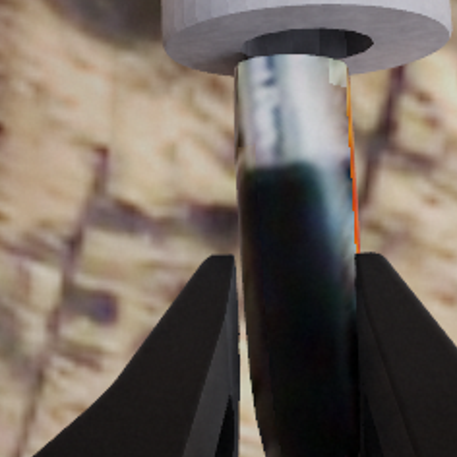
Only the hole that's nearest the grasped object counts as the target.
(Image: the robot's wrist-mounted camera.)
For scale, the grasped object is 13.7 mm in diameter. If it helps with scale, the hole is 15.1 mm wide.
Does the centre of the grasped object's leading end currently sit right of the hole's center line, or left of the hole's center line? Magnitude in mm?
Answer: Left, 1.9 mm

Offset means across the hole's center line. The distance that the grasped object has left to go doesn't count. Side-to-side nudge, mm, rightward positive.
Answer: 1.9 mm

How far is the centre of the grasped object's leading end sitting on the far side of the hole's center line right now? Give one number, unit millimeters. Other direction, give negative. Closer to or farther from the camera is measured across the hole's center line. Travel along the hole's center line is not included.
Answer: +4.8
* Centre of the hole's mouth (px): [307, 46]
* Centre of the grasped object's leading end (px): [291, 66]
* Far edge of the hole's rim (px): [307, 62]
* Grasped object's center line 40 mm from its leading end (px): [305, 428]
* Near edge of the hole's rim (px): [306, 28]
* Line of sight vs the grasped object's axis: 77°
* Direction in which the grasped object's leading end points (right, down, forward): [-0.03, -0.97, 0.25]
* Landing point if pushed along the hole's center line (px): [290, 57]
